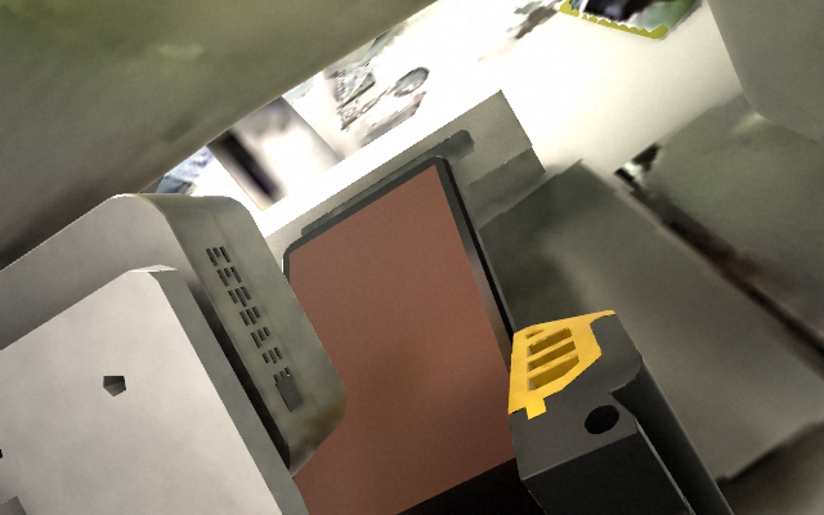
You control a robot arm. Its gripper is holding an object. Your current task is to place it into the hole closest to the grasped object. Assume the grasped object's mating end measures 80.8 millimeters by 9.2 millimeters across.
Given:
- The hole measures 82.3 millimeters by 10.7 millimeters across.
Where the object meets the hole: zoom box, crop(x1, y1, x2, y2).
crop(220, 5, 730, 515)
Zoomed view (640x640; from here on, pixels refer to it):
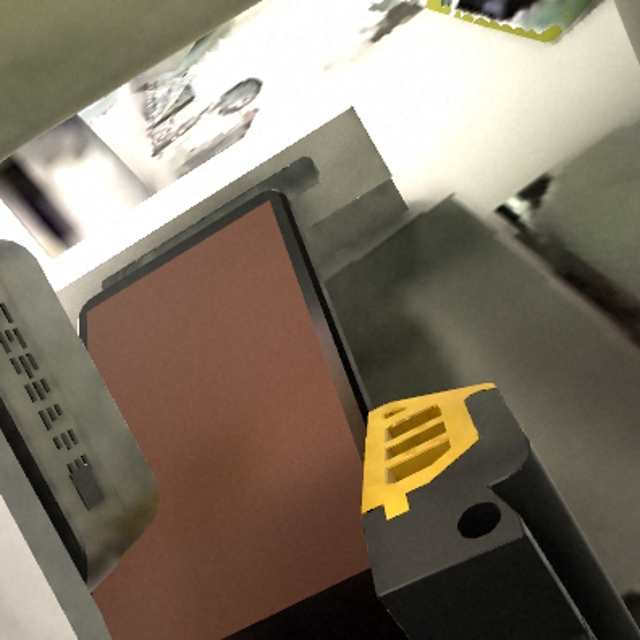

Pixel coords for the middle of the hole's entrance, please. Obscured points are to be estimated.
(208, 233)

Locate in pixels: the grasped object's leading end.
(180, 253)

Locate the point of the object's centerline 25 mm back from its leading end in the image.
(189, 298)

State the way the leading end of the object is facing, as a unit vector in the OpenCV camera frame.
[-0.16, -0.62, 0.77]

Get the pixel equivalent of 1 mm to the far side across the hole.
2.8

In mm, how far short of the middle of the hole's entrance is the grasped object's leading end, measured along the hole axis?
1 mm

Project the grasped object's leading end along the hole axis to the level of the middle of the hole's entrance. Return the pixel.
(180, 251)

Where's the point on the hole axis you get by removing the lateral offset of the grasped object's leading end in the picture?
(208, 234)

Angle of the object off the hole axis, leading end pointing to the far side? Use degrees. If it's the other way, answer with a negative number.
-11

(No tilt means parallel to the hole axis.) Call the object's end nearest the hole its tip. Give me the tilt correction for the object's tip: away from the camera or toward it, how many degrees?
Away from the camera, 11°

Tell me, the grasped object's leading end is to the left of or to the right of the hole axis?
left

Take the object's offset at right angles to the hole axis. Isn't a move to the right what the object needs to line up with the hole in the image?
Yes

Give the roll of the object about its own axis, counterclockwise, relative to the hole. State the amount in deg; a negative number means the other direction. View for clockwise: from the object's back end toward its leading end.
0

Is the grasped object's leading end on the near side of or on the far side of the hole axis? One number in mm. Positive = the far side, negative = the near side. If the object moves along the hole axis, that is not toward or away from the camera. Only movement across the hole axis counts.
7

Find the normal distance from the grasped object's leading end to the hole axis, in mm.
11
